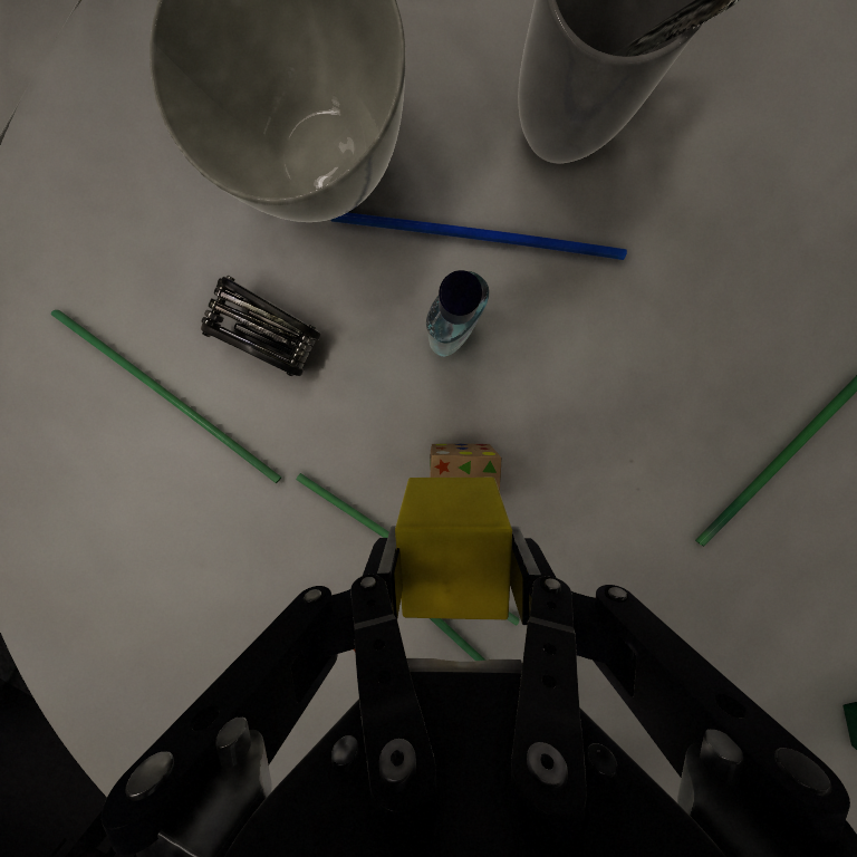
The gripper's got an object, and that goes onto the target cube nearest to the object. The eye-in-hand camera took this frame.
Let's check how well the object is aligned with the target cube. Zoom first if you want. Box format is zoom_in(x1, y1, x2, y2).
zoom_in(310, 370, 550, 610)
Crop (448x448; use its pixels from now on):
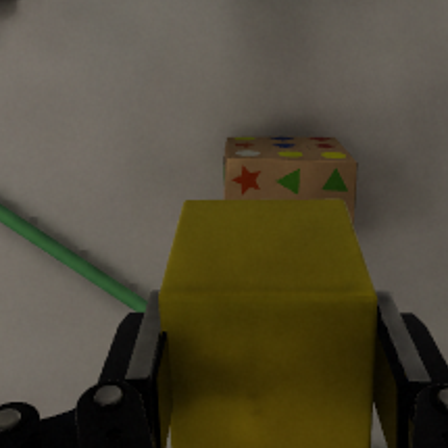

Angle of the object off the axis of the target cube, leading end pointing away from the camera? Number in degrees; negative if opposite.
-10

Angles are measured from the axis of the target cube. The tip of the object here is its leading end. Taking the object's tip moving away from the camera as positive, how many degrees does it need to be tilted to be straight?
10°

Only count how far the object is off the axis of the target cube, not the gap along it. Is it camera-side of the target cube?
Yes.

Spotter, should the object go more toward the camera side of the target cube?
No

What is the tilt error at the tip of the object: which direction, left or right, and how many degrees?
Right, 3°

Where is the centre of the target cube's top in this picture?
x=289, y=224

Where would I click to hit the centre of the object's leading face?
x=264, y=267

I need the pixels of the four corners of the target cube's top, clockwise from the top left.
x=225, y=157, x=358, y=162, x=351, y=288, x=222, y=283

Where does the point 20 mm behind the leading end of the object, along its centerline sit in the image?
x=265, y=307

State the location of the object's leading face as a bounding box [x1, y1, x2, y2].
[182, 196, 345, 333]

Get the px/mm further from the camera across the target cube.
2.4

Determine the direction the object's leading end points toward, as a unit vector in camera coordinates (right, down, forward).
[0.05, -0.30, 0.95]

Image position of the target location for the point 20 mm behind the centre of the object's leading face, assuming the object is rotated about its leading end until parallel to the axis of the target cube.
x=267, y=296

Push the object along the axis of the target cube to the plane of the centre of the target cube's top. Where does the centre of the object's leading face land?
x=259, y=214
